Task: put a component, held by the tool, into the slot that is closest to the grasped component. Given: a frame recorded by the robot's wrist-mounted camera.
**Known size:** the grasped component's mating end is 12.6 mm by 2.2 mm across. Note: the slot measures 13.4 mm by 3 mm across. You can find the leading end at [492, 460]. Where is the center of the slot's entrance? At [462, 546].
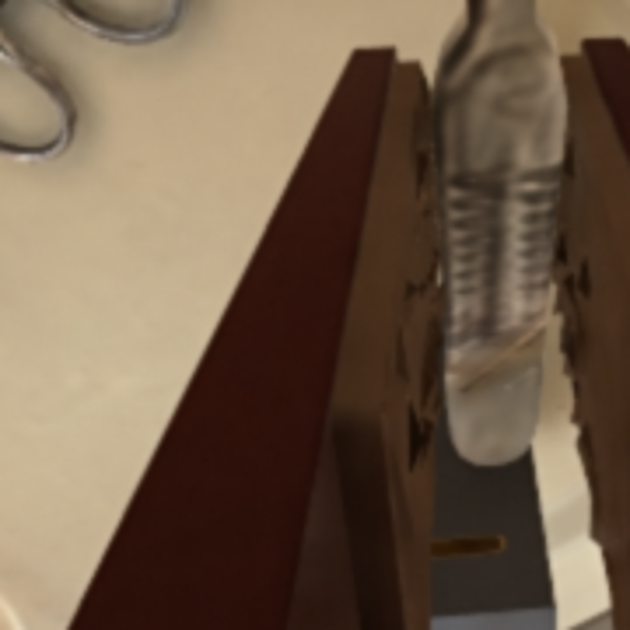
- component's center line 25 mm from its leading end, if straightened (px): [487, 355]

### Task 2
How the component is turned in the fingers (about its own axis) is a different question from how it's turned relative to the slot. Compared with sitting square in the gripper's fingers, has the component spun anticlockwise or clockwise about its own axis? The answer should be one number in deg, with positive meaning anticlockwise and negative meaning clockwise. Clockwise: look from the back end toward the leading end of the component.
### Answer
1.4

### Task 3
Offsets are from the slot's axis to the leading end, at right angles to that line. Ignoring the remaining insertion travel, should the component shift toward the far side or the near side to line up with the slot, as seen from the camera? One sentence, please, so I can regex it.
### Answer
It should shift toward the near side.

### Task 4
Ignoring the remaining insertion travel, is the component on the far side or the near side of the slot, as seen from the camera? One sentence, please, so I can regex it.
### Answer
It is on the far side.

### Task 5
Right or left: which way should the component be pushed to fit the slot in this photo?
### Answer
It should be pushed to the left.

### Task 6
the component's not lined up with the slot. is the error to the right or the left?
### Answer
to the right
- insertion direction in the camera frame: [0.05, 0.83, 0.56]

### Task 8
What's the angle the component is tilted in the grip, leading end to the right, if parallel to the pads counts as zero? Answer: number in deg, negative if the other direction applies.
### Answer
-0.7
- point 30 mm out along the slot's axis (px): [453, 436]
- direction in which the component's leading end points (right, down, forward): [0.02, 0.55, 0.83]

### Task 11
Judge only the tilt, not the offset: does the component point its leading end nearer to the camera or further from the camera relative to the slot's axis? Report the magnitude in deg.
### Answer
22.6 degrees further

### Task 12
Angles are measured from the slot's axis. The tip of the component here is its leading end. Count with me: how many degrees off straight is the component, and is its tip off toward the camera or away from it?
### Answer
22.6 degrees, away from the camera.
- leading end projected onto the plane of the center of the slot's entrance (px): [495, 527]
